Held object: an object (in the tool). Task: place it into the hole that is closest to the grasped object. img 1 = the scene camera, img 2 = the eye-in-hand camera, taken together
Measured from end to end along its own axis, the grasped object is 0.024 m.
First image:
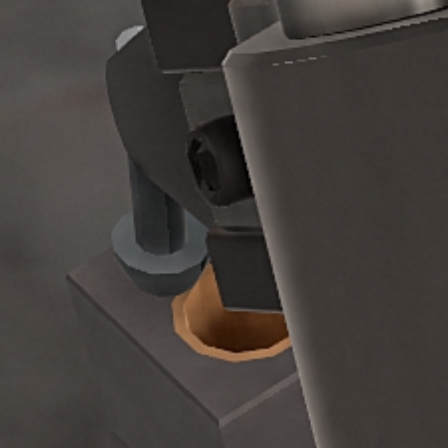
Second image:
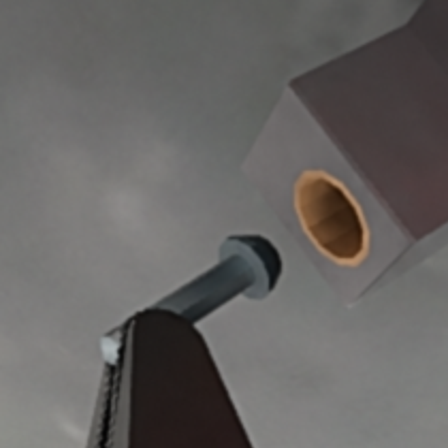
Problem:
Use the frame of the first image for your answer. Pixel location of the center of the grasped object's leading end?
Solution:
(164, 276)

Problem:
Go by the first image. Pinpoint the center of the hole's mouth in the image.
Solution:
(246, 306)

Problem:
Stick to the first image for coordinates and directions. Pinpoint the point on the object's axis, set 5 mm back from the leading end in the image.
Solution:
(160, 226)

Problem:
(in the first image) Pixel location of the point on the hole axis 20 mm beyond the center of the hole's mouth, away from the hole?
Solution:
(196, 111)

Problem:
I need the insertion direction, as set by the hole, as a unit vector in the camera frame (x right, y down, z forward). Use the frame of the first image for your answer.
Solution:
[0.12, 0.67, 0.73]

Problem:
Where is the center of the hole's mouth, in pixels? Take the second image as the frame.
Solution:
(330, 218)

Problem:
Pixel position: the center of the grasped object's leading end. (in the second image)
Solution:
(266, 254)

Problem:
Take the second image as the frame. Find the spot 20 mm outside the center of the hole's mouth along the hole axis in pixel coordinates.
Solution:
(185, 303)

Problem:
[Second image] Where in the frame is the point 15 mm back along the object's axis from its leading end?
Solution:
(168, 318)

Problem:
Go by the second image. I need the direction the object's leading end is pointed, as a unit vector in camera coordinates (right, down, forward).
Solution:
[0.69, -0.48, 0.54]

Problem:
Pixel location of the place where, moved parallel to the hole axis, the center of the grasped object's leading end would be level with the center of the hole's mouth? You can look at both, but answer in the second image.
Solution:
(306, 231)

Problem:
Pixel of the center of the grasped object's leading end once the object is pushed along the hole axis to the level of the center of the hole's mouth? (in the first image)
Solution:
(180, 332)

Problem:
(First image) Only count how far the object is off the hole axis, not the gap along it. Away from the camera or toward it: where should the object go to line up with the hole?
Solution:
Away from it

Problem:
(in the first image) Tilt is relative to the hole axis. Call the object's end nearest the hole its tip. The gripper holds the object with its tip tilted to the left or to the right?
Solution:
The tip is tilted to the left.

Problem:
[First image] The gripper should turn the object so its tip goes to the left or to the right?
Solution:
So the tip goes to the right.

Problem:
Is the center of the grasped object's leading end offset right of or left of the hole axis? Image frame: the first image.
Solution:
Left

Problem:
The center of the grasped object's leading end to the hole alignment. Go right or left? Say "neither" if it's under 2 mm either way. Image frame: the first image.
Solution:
Right

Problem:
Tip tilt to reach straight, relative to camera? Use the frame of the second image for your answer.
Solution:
7° toward the camera.
